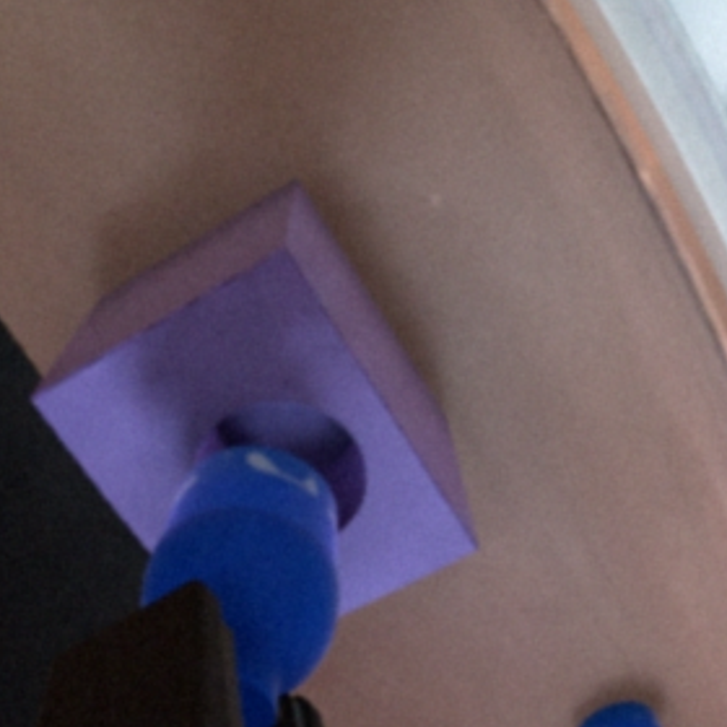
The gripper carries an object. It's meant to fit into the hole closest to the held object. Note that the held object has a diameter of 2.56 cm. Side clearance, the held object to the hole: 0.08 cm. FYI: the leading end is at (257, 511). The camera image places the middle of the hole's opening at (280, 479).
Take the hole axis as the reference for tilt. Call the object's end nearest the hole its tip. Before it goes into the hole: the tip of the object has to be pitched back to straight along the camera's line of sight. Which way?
Away from the lens

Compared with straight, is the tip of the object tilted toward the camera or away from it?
The tip is tilted 3° toward the camera.

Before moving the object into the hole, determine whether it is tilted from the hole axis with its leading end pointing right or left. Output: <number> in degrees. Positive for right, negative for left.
+1

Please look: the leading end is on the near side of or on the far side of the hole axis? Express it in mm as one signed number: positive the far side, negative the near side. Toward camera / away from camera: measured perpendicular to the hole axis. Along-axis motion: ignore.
0

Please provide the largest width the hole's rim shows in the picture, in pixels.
173

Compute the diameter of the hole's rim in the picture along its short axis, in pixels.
148

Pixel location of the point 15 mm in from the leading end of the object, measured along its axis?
(245, 573)

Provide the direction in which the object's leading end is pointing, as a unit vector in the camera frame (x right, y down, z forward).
[0.07, -0.35, 0.93]

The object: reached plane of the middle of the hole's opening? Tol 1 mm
No

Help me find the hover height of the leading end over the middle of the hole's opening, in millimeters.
9

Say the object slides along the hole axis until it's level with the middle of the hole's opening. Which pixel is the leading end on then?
(261, 479)

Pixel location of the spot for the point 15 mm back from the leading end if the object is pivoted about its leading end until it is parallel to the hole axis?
(248, 569)
